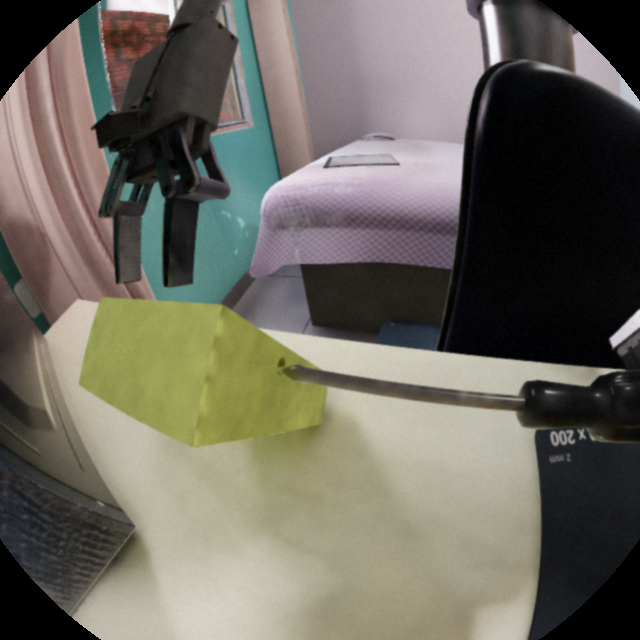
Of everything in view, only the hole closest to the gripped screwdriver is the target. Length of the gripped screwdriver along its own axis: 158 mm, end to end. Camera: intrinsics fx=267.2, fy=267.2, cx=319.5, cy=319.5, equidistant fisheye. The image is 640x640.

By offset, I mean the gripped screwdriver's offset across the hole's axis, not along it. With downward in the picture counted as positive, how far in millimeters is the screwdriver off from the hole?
+0.8 mm
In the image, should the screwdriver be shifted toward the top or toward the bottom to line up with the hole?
Toward the top
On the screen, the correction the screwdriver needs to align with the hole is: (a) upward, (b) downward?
(a) upward
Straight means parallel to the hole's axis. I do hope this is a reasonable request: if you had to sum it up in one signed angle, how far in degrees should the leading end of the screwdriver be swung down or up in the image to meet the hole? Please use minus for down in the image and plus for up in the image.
-2°
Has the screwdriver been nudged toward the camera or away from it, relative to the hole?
Toward it
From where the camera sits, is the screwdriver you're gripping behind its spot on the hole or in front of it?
In front
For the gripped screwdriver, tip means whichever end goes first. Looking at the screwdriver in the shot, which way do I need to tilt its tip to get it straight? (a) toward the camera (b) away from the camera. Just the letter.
a
